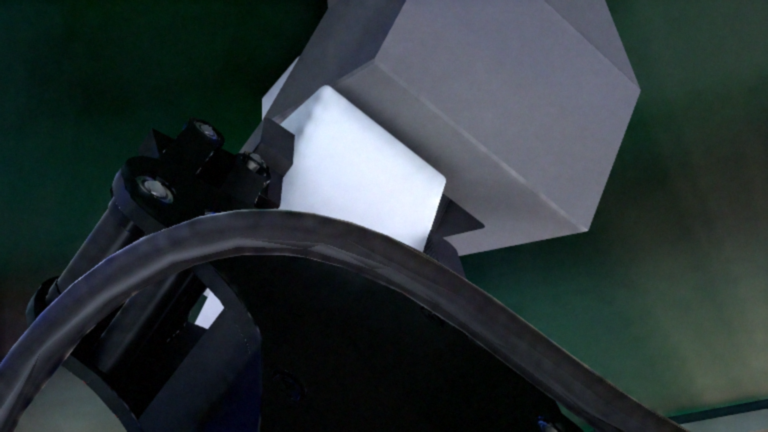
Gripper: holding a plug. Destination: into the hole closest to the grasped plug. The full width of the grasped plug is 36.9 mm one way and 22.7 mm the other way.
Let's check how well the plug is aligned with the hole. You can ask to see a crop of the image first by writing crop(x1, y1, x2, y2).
crop(170, 0, 600, 430)
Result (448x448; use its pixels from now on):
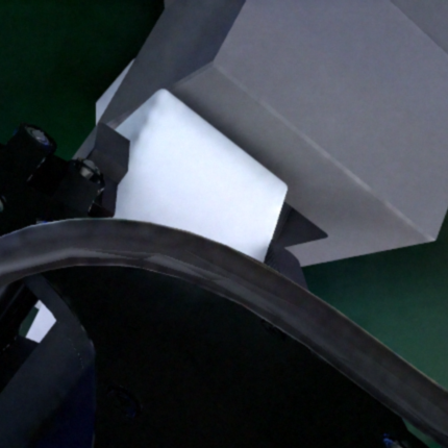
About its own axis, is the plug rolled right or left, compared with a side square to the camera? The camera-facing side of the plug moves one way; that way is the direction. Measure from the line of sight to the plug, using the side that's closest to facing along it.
right
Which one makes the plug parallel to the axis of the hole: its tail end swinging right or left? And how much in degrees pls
4° left
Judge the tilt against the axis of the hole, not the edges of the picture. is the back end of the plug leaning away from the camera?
no
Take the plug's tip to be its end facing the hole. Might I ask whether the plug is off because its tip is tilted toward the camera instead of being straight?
No
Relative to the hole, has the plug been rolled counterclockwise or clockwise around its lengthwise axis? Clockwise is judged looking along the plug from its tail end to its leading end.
counterclockwise
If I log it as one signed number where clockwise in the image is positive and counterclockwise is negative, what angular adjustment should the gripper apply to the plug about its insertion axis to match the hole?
2°
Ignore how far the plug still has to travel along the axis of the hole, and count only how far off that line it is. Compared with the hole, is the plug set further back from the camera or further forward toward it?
Further forward
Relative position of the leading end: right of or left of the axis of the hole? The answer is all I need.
left
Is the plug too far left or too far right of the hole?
left
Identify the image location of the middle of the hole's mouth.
(241, 200)
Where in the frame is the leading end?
(198, 159)
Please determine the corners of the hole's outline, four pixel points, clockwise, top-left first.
(155, 165), (206, 141), (331, 236), (271, 250)
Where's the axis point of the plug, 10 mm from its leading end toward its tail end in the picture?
(186, 190)
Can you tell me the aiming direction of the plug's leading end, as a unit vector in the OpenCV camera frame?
[0.27, -0.73, 0.63]
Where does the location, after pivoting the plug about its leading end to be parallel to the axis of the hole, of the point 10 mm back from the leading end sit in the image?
(180, 195)
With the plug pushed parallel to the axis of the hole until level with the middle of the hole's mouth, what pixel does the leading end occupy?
(207, 143)
